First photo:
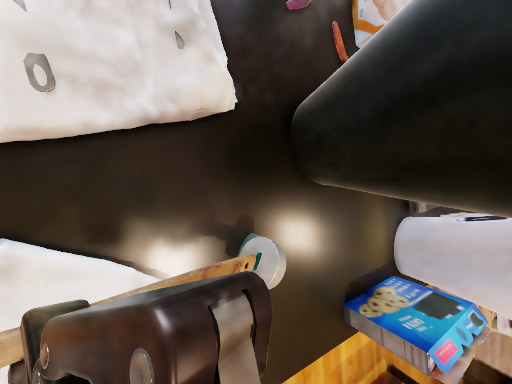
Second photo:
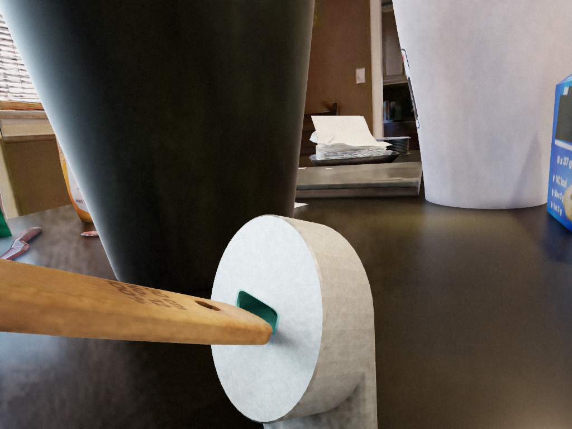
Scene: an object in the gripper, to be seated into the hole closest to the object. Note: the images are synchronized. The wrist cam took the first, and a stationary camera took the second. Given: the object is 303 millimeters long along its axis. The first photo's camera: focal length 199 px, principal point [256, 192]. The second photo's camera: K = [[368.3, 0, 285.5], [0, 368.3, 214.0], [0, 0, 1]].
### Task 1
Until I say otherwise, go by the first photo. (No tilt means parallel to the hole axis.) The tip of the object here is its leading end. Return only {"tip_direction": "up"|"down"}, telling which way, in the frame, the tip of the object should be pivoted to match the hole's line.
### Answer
{"tip_direction": "down"}
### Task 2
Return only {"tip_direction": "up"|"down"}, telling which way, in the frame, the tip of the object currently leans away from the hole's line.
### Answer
{"tip_direction": "up"}
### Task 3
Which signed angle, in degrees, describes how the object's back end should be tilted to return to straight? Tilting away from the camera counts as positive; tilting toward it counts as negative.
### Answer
+10°
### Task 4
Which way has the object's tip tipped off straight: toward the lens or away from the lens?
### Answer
Away from the lens, by 10°.
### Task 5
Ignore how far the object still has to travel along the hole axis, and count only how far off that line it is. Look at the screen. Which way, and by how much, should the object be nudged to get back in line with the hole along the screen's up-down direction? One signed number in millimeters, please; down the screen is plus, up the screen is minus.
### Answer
-1.6 mm
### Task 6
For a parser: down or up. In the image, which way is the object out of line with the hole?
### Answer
down
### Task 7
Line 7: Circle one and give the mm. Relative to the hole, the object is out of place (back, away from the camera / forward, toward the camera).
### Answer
Back, away from the camera, 3.6 mm
